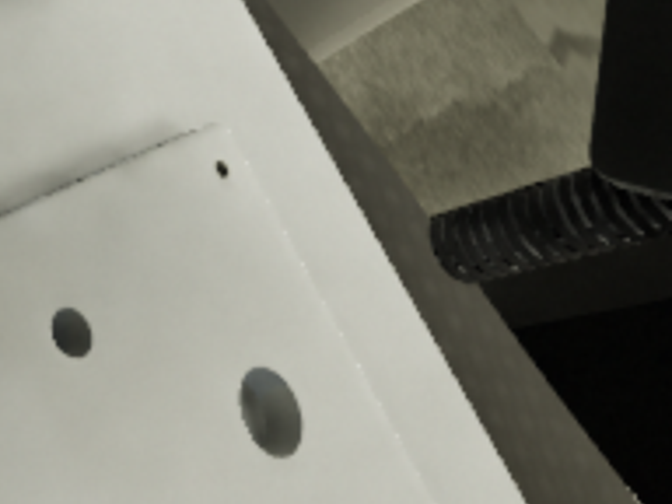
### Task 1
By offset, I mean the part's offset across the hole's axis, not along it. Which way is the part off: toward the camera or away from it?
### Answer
Away from the camera, 2 mm.
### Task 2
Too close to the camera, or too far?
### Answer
Too far.
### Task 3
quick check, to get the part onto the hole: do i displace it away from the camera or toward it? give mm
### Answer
toward the camera, 2 mm
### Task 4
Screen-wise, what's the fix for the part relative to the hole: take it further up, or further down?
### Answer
Take it further up on the screen.
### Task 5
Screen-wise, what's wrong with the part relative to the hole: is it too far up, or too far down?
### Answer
It's too far down on the screen.
